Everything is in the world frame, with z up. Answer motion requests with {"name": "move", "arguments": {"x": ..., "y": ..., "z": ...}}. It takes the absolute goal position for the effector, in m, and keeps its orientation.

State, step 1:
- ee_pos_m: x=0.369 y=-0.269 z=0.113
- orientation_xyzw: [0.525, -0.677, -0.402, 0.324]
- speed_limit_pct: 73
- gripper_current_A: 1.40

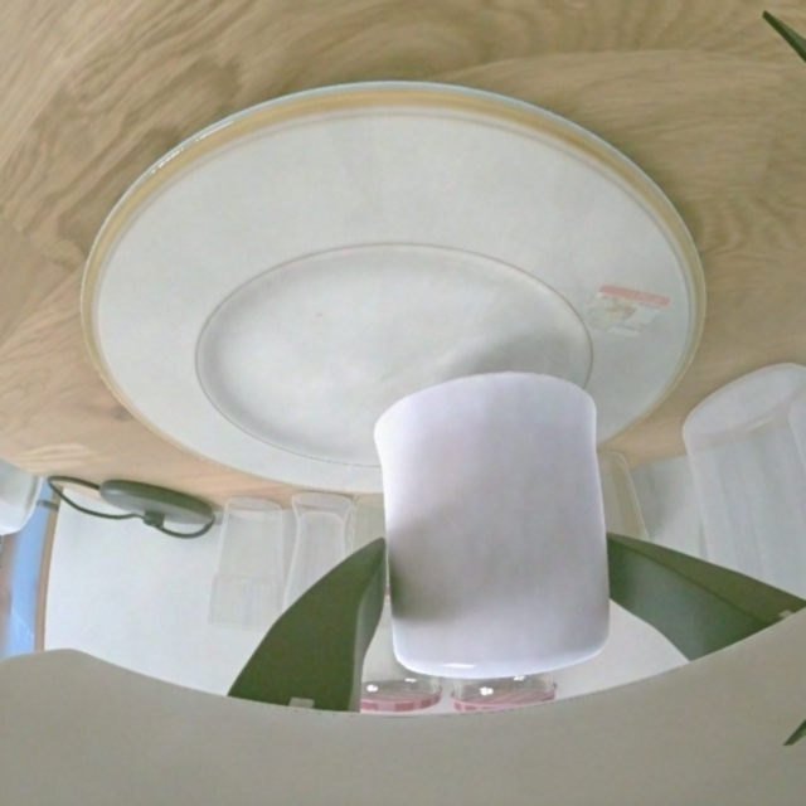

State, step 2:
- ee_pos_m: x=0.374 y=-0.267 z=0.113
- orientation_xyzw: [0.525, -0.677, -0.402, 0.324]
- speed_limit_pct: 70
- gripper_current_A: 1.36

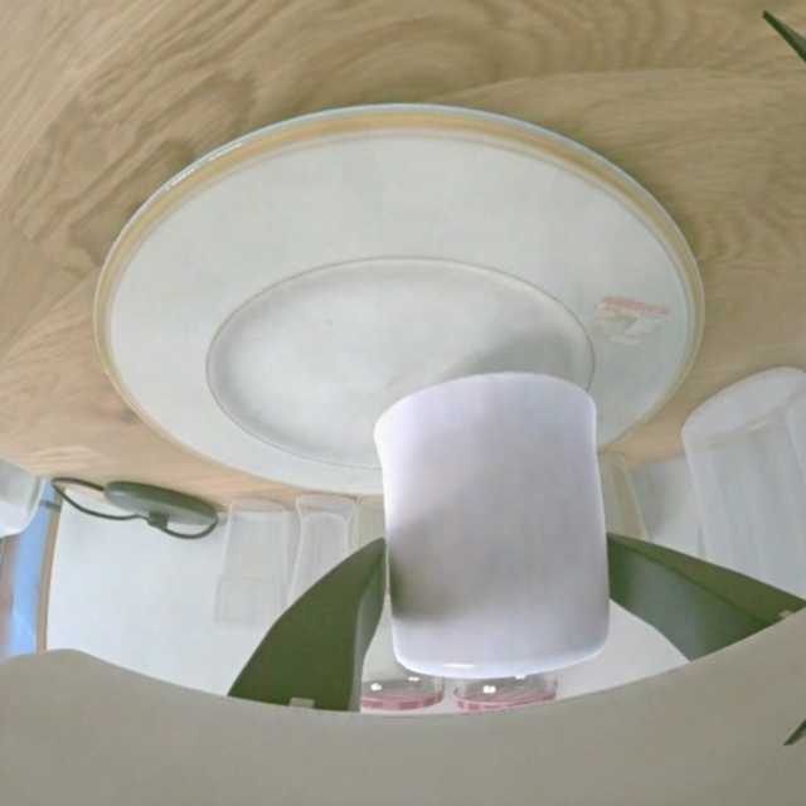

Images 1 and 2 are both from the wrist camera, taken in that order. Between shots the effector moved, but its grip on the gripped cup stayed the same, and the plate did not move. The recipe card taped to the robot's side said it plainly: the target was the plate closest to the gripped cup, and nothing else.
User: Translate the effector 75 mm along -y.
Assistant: {"name": "move", "arguments": {"x": 0.374, "y": -0.342, "z": 0.113}}

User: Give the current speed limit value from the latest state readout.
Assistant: 70%

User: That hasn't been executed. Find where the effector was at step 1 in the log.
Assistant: x=0.369 y=-0.269 z=0.113

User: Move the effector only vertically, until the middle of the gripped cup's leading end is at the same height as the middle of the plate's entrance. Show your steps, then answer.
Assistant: Now at x=0.374 y=-0.267 z=0.113
Move by x=0.000 y=0.000 z=-0.015
x: 0.374 + 0.000 = 0.374
y: -0.267 + 0.000 = -0.267
z: 0.113 - 0.015 = 0.098
Answer: {"name": "move", "arguments": {"x": 0.374, "y": -0.267, "z": 0.098}}
